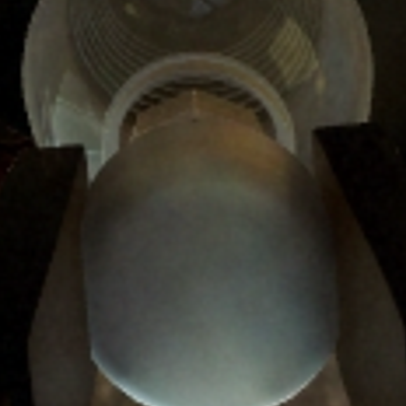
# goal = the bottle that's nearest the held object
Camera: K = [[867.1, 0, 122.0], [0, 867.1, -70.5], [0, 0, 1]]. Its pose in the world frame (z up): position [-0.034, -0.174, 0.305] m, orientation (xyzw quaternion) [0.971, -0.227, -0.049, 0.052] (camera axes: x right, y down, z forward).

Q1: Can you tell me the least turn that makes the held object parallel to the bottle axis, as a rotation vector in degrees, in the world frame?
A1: [0, -1, 0]
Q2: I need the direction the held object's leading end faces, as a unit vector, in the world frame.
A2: [-0.02, -0.01, -1.00]
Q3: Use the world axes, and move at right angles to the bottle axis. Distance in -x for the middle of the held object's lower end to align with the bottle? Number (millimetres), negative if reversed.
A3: 1
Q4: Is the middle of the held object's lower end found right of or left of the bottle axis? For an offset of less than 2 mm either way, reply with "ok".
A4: ok
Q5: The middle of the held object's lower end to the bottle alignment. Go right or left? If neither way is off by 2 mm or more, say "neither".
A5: neither
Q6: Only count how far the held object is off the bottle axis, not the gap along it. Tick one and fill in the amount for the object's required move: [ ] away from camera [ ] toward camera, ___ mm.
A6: Away from camera, 3 mm
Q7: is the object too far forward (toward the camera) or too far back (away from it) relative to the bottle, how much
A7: too far forward, 3 mm
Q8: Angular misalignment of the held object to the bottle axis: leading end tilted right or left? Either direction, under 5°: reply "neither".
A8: neither
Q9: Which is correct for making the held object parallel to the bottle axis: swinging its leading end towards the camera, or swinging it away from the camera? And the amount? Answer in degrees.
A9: Towards, 1°
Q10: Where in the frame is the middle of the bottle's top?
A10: [199, 188]
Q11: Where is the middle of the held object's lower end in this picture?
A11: [203, 243]
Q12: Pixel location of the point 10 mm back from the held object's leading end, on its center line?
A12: [207, 293]
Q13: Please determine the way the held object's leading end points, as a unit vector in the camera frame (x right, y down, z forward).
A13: [0.05, -0.11, 0.99]
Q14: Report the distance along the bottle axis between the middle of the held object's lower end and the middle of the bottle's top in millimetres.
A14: 21 mm
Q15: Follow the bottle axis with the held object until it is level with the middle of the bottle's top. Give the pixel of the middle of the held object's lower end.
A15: [200, 166]
